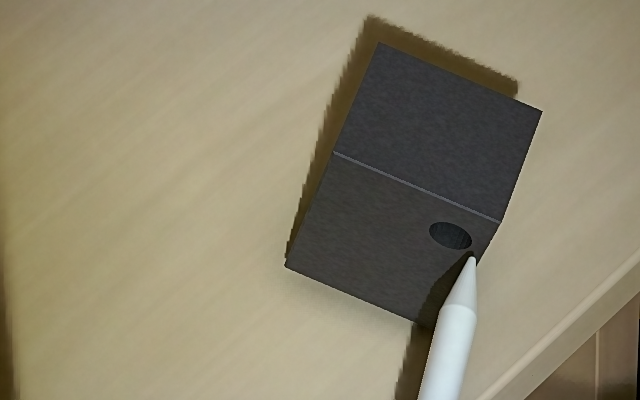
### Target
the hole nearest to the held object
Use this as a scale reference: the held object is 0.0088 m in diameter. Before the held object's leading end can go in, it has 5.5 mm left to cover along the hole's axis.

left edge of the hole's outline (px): (429, 227)
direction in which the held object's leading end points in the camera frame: [0.23, -0.77, 0.59]
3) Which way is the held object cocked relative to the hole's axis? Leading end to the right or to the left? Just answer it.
left
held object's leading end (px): (472, 257)
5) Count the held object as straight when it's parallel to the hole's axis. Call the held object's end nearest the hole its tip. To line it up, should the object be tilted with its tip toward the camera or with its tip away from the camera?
Tilt it 4° with its tip toward the camera.
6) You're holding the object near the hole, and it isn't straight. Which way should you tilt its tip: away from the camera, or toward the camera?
toward
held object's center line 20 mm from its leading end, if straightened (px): (446, 327)
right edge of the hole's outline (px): (471, 243)
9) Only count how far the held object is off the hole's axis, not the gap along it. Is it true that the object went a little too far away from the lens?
No
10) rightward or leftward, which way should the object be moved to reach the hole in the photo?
leftward
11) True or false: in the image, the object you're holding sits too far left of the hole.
False
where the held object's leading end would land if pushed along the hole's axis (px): (479, 239)
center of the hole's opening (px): (450, 235)
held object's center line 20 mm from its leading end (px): (455, 326)
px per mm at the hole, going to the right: 4.3
